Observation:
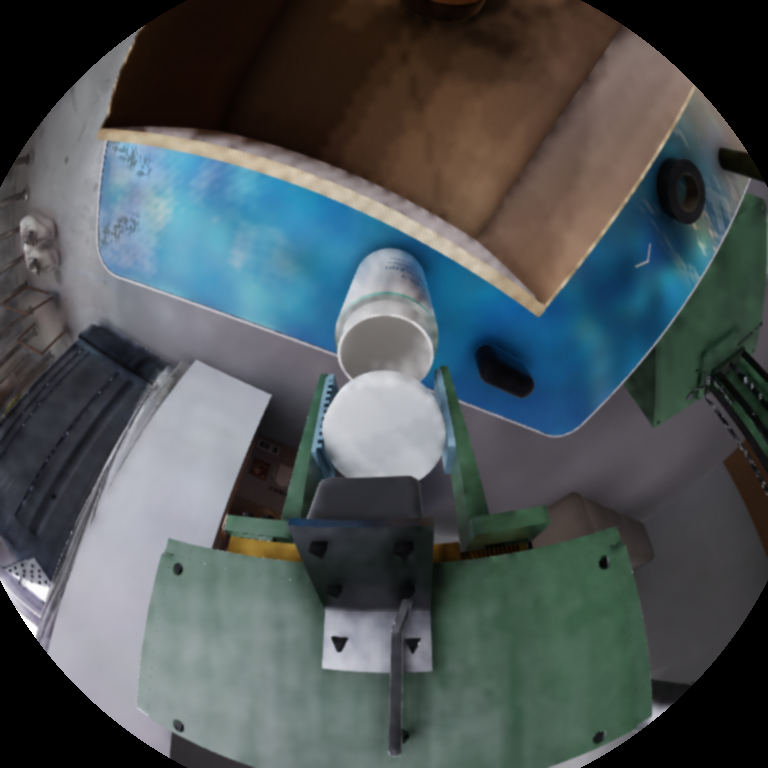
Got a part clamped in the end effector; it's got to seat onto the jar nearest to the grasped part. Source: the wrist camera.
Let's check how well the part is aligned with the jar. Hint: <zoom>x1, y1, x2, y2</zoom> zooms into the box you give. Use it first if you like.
<zoom>260, 250, 560, 550</zoom>
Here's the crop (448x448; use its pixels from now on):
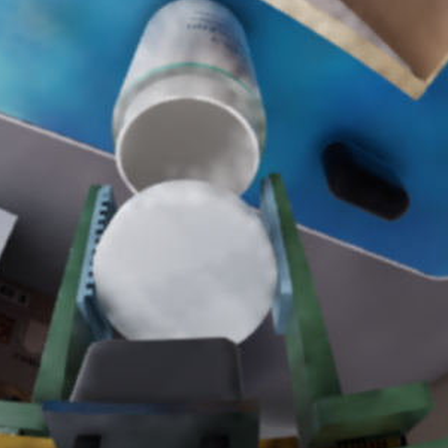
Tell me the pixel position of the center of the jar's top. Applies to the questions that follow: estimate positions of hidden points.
(187, 159)
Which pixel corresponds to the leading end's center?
(186, 261)
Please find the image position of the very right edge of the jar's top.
(259, 163)
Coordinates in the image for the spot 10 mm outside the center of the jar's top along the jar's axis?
(185, 179)
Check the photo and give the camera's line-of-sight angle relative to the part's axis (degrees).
23
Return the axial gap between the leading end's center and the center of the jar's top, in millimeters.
18.6
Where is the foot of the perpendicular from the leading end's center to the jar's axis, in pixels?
(184, 199)
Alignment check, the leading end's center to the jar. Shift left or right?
Left
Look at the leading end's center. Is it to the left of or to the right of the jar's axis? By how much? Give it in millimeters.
1.5 mm right
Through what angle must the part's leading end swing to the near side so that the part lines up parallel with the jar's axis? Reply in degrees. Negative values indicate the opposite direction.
+24
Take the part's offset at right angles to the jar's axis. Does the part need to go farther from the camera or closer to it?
Closer to the camera, by 23.9 mm.
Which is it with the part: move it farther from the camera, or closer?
Move it closer to the camera, 23.9 mm.
